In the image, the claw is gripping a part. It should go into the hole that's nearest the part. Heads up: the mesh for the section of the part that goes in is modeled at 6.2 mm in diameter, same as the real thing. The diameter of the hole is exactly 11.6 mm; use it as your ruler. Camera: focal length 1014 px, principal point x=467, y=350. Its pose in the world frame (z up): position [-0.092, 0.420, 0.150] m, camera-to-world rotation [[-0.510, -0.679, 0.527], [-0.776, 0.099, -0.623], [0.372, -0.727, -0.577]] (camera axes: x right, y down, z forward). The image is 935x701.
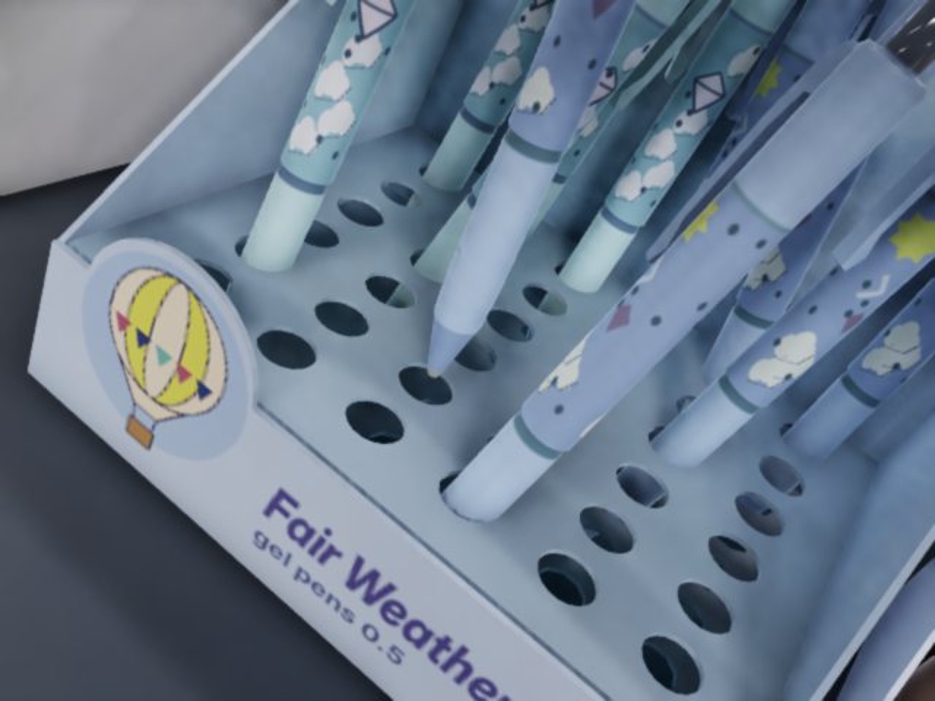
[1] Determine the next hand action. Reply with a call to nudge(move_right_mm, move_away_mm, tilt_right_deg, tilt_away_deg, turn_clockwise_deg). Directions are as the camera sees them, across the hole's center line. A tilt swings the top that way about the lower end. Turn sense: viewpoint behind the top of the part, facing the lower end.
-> nudge(-0.2, 0.4, 2, -3, 0)
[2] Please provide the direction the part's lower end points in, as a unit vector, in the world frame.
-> [-0.06, 0.02, -1.00]
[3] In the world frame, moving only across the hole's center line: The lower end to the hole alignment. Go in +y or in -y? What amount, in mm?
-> 0.1 mm -y
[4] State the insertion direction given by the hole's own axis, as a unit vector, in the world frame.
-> [0.00, 0.00, -1.00]
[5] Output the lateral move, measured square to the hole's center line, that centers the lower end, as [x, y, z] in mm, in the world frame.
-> [0.4, -0.1, 0.0]
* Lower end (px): x=432, y=374
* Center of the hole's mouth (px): x=426, y=383
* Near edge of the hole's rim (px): x=418, y=400
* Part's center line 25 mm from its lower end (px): x=479, y=269
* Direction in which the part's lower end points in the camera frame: [-0.35, 0.77, 0.53]
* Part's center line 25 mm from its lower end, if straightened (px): x=481, y=274
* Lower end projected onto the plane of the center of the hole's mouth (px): x=427, y=385
